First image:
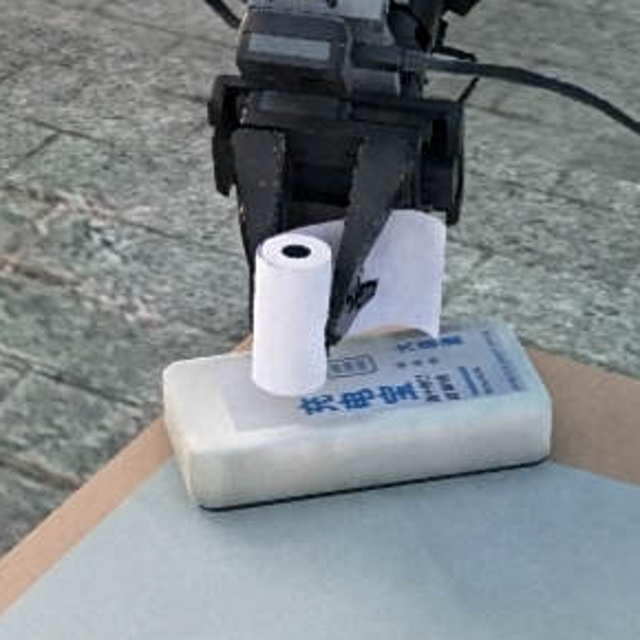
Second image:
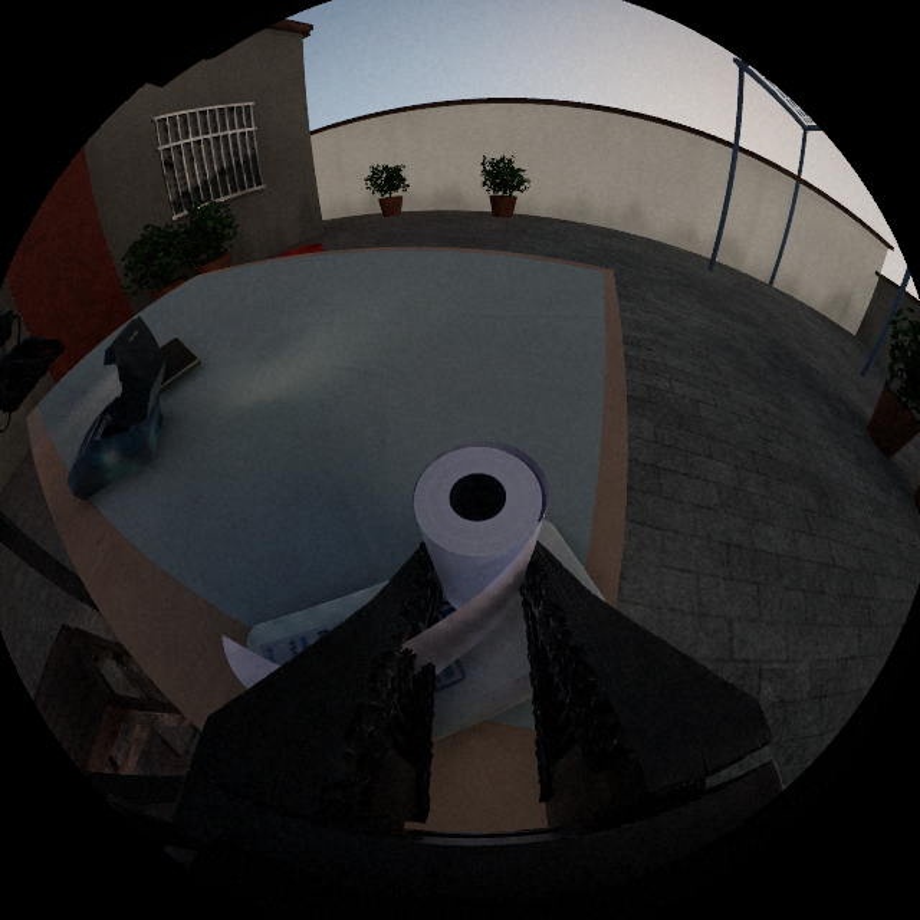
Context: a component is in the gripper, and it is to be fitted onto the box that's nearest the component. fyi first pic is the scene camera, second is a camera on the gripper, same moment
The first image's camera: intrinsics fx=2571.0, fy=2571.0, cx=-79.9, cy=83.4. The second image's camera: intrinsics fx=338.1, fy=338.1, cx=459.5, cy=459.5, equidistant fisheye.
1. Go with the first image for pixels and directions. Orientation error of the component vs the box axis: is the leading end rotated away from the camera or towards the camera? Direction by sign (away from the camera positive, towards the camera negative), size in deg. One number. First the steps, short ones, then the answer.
If it were straight, the component would be seen about 55° from end-on
It's seen about 58° from end-on
Its rear end leans 58 - 55 = 3° away from the camera, so its leading end points towards the camera
Answer: -3
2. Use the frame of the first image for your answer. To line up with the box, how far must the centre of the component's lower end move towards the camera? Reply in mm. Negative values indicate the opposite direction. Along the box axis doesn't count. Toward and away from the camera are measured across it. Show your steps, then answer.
Leading end at (339, 356), box at (353, 381)
Gap along the axis ≈ 13.7 mm
Pushed straight on, it lands at (340, 384)
Its miss has a component of 3.1 px towards the camera
Scale that way ≈ 1.45 px/mm
Offset = 3.1 / 1.45 = 2.1 mm
Answer: -2.1
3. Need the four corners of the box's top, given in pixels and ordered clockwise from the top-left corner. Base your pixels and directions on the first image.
(161, 361), (502, 313), (554, 402), (193, 453)
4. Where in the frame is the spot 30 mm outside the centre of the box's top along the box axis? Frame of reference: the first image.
(352, 318)
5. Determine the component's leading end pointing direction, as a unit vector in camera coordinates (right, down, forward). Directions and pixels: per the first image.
[0.03, 0.90, 0.44]
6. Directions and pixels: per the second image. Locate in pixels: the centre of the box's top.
(424, 649)
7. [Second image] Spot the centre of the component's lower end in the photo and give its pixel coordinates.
(434, 635)
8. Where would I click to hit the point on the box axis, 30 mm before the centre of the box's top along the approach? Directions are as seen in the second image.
(412, 633)
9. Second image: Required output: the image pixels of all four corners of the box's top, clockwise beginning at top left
(243, 627), (545, 513), (628, 632), (282, 776)
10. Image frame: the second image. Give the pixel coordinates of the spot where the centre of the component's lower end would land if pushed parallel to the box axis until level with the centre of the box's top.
(437, 642)
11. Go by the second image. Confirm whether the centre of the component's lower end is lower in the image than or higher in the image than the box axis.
higher
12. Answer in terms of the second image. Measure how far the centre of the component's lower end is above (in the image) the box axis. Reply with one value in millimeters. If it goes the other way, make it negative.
3.1
